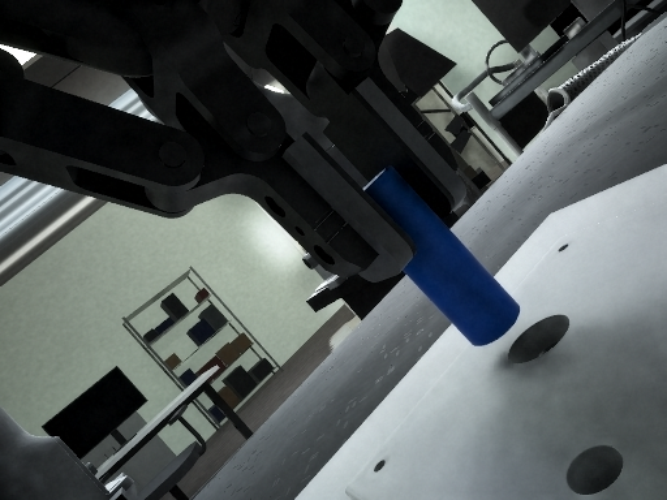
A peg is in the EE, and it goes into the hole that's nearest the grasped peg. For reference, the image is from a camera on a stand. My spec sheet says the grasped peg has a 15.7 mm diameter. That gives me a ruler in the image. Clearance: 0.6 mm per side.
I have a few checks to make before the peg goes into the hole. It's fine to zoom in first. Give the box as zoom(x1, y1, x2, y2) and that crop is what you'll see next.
zoom(327, 80, 667, 420)
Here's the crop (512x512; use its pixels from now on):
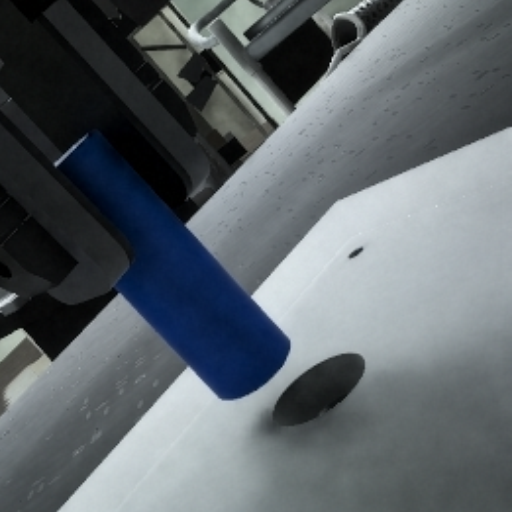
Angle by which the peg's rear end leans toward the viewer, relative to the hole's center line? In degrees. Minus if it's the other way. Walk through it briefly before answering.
If it were straight, the peg would be seen about 71° from end-on
It's seen about 67° from end-on
Its rear end leans 71 - 67 = 4° toward the viewer, so its lower end points away from the viewer
Final answer: 4
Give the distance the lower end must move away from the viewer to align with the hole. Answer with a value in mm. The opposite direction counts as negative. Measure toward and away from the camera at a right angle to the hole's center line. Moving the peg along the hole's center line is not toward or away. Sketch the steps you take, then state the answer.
Lower end at [253, 368], hole at [317, 388]
Gap along the axis ≈ 6.8 mm
Pushed straight in, it lands at [279, 398]
Its miss has a component of 14.3 px away from the viewer
Scale that way ≈ 2.45 px/mm
Offset = 14.3 / 2.45 = 5.8 mm
Final answer: -5.8
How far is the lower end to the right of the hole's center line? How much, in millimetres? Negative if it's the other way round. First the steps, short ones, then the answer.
Lower end at [253, 368], hole at [317, 388]
Gap along the axis ≈ 6.8 mm
Pushed straight in, it lands at [279, 398]
Its miss has a component of 34.7 px to the left
Scale that way ≈ 6.06 px/mm
Offset = 34.7 / 6.06 = 5.7 mm
Final answer: -5.7
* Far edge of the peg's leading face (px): [242, 354]
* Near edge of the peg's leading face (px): [266, 384]
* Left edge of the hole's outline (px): [274, 420]
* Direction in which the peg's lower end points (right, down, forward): [0.69, 0.72, 0.09]
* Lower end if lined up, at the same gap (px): [289, 356]
